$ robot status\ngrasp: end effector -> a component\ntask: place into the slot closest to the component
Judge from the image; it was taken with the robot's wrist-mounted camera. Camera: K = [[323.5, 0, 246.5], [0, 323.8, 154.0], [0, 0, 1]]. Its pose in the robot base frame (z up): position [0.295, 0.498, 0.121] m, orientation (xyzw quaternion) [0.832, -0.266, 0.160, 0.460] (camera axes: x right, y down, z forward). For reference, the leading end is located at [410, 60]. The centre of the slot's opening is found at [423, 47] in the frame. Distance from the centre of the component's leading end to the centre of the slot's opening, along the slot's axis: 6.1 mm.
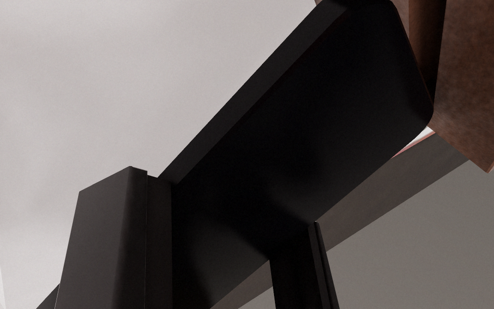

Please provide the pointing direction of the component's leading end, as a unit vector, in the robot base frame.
[0.94, 0.33, 0.04]
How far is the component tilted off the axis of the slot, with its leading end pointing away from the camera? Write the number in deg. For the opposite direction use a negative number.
-9
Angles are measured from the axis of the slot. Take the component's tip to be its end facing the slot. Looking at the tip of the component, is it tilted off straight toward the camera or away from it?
Toward
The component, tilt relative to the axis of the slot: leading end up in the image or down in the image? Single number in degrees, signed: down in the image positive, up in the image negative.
-2
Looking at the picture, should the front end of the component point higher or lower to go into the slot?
lower
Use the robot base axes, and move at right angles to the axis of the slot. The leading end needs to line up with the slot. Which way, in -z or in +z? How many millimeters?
-z, 1.1 mm
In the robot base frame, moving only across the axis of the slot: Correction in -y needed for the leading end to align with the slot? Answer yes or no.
Yes
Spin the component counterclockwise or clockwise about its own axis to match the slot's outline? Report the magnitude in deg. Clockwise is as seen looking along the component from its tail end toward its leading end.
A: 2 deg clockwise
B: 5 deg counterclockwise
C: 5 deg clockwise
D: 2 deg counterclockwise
C
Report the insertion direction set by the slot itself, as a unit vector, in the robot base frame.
[0.99, 0.17, 0.00]
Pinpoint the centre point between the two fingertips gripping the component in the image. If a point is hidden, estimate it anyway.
[228, 178]
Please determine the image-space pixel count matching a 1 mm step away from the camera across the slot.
1.7
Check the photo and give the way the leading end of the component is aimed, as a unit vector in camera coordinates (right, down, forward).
[0.69, -0.67, -0.28]
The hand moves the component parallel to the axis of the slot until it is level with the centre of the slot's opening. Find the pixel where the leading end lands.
[427, 45]
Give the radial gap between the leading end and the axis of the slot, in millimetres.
2.0 mm
